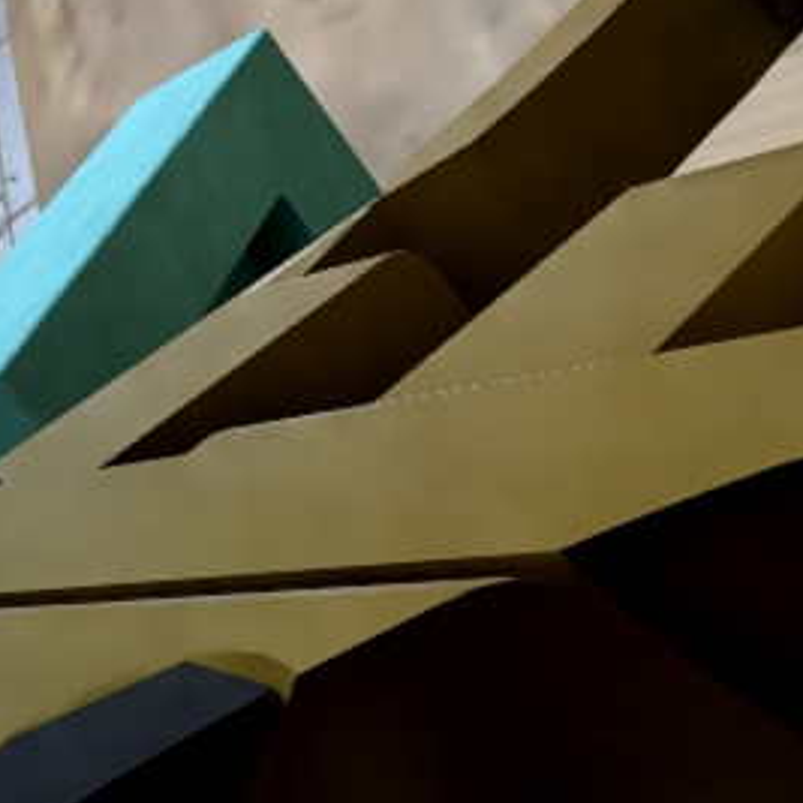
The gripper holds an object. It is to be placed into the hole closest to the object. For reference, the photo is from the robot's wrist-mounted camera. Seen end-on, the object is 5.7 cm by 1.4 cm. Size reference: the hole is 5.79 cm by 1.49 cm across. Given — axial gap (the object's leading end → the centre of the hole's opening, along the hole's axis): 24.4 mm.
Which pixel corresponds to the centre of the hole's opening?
[252, 308]
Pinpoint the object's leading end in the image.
[329, 281]
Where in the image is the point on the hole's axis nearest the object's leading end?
[358, 261]
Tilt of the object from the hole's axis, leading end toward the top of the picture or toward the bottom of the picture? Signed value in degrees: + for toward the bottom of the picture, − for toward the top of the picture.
-6
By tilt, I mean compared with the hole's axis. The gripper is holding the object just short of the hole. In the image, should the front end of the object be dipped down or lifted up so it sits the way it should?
down
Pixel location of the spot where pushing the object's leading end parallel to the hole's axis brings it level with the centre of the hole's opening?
[220, 329]
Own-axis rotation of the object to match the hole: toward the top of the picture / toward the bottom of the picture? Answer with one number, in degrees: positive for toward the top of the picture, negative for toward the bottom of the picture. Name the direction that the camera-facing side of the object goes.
-13
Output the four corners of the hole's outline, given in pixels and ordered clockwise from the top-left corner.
[281, 192], [325, 251], [217, 441], [164, 375]
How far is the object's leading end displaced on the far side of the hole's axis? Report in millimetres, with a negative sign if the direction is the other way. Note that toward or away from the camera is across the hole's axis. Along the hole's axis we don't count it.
-10.8
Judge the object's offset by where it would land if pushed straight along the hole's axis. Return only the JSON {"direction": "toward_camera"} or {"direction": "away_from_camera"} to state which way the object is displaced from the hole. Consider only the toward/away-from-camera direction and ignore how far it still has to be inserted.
{"direction": "toward_camera"}
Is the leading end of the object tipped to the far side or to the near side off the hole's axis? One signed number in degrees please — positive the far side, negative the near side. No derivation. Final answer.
10
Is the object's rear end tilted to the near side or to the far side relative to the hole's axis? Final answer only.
Near side
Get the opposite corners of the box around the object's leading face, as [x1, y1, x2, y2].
[202, 178, 436, 400]
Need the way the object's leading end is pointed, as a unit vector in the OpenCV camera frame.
[-0.69, 0.18, 0.70]
